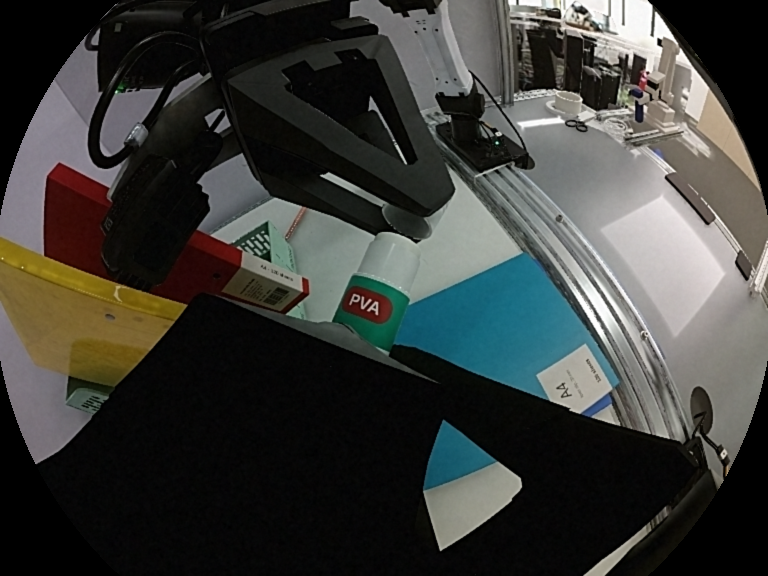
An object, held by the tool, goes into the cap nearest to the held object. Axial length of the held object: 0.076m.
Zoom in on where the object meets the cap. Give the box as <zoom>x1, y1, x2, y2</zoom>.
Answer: <zoom>290, 140, 480, 330</zoom>
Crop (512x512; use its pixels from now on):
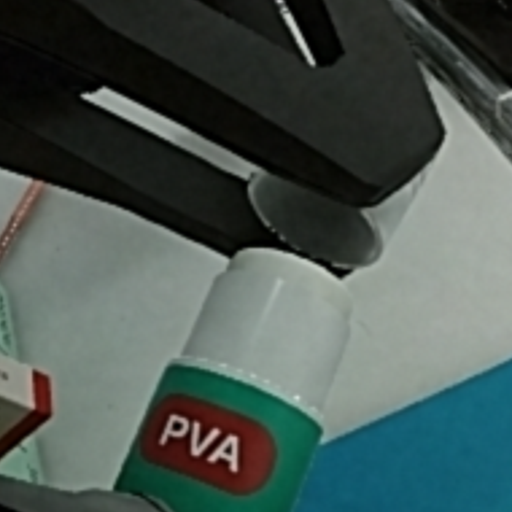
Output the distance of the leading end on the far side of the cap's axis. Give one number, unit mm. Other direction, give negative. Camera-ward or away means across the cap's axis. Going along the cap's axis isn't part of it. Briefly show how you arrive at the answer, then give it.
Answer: Leading end at [293, 280], cap at [313, 219]
Gap along the axis ≈ 10.0 mm
Pushed straight in, it lands at [331, 219]
Its miss has a component of 9.3 px closer to the camera
Scale that way ≈ 4.02 px/mm
Offset = 9.3 / 4.02 = 2.3 mm
Answer: -2.3
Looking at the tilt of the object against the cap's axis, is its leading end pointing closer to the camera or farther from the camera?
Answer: Closer
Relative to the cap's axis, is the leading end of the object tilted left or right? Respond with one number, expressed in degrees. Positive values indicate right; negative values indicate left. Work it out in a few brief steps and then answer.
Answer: Leading end at [293, 280]
20 mm back along its center line: [230, 433]
If it were straight, that would be at [206, 419]
The difference has a component of 28.1 px right
At about 8.96 px/mm, that's 28.1 / 8.96 = 3.1 mm
Its tail end leans asin(3.1 / 20) = 9° that way, so its leading end points left
Answer: -9
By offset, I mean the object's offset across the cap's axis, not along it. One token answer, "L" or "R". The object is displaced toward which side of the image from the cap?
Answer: R
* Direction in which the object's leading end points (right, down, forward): [0.37, -0.90, 0.22]
